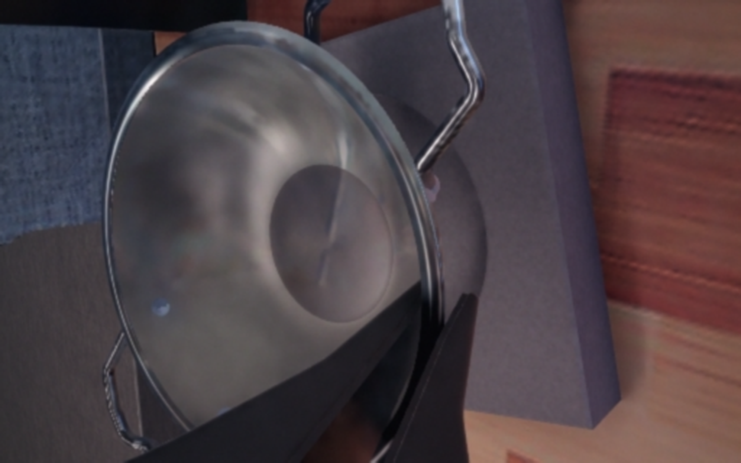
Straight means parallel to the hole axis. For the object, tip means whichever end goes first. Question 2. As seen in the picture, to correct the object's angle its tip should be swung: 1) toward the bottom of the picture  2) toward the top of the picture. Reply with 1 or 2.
2

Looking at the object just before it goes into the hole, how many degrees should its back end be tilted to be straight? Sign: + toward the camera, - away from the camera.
-5°

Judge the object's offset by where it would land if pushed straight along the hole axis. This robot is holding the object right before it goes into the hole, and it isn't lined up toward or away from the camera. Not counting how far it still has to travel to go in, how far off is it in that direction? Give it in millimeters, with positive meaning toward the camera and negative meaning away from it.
+20.0 mm

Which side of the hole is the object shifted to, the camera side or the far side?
The camera side, 20.0 mm.
